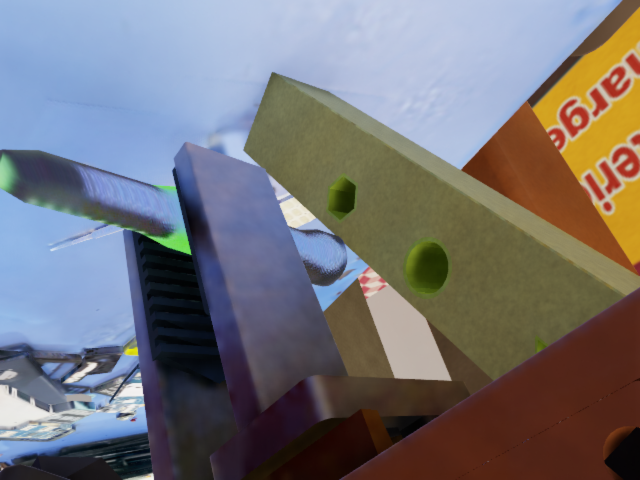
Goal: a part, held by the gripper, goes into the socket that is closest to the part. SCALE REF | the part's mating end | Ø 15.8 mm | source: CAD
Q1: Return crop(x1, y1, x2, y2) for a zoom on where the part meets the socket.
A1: crop(270, 160, 470, 360)
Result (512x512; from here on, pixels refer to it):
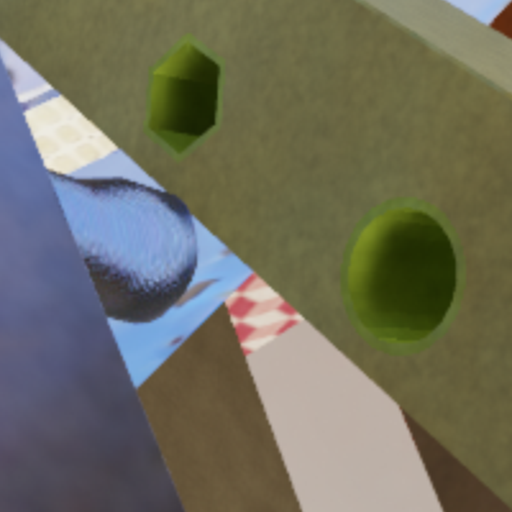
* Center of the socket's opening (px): (400, 275)
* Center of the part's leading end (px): (165, 261)
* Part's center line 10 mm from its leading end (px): (102, 244)
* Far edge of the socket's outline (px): (348, 270)
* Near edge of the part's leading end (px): (205, 265)
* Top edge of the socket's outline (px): (406, 207)
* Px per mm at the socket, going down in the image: 7.7
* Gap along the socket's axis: 34.9 mm
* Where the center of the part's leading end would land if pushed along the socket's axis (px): (360, 279)
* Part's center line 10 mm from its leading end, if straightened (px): (99, 255)
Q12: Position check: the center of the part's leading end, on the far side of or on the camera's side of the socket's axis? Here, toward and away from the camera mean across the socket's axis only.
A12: Far side
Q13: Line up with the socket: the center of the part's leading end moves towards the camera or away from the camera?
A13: Towards
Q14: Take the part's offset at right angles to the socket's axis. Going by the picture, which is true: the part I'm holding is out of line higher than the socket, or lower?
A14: lower
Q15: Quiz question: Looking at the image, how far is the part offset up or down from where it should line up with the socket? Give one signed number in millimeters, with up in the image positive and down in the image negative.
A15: -1.0 mm
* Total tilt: 8 degrees
